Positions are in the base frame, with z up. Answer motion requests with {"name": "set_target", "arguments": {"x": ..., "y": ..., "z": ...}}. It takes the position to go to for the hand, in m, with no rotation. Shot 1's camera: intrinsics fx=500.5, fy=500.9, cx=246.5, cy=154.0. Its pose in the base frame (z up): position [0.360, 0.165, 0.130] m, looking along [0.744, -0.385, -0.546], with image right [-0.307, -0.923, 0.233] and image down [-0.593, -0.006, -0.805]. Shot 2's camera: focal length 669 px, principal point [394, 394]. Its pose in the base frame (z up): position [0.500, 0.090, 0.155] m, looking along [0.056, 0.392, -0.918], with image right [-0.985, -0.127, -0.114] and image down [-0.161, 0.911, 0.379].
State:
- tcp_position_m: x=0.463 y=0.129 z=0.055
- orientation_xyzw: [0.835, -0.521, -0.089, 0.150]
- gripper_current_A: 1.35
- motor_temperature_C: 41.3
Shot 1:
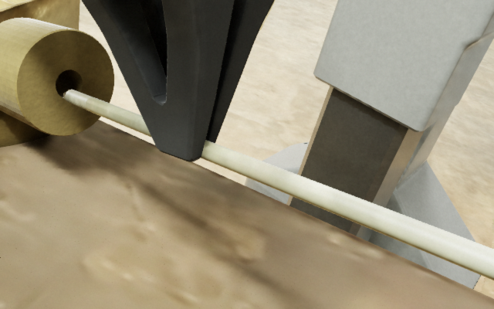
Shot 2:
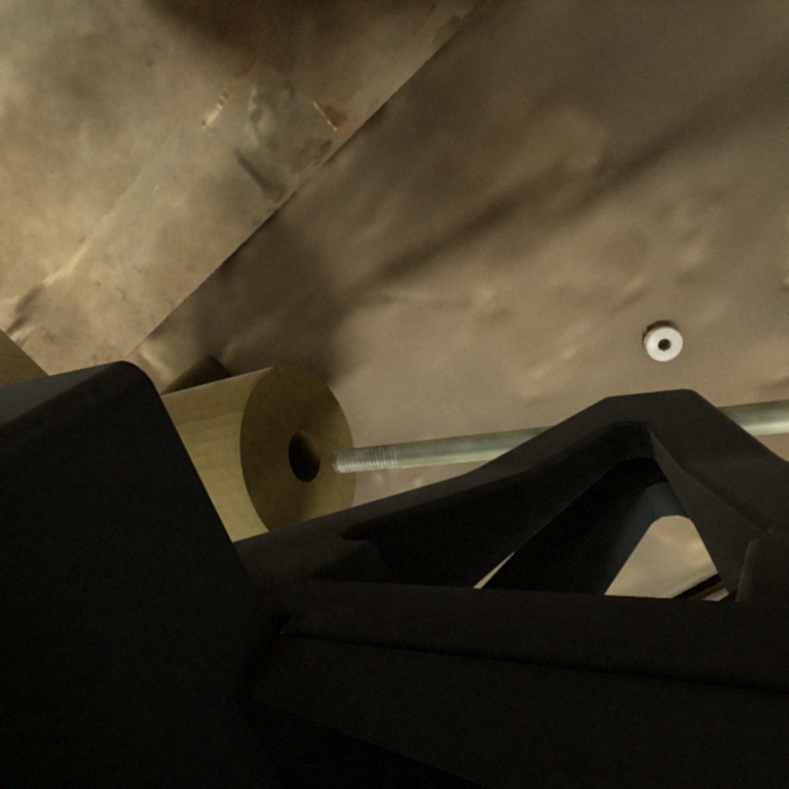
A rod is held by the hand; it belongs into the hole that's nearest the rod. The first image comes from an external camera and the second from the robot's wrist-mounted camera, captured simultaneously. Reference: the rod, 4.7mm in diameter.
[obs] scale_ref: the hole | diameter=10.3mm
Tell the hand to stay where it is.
{"name": "set_target", "arguments": {"x": 0.463, "y": 0.129, "z": 0.055}}
